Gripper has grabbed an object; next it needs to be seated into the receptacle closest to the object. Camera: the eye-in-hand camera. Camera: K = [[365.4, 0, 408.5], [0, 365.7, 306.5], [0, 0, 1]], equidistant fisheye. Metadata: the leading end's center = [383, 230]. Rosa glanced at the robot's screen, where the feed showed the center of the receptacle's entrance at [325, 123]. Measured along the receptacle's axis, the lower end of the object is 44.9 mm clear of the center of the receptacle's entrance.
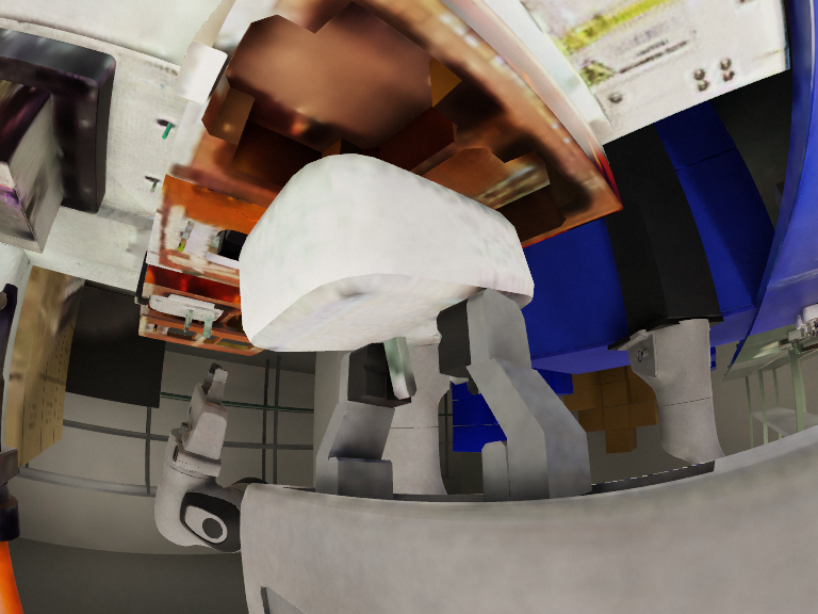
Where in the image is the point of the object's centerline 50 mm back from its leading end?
[419, 396]
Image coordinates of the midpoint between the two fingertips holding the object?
[421, 327]
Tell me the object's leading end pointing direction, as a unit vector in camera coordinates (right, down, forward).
[-0.21, -0.94, 0.28]
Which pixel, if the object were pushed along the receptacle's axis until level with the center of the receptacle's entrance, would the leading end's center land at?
[387, 127]
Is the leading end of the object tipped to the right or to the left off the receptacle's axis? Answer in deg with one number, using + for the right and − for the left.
-12
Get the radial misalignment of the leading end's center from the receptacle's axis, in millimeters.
22.7 mm
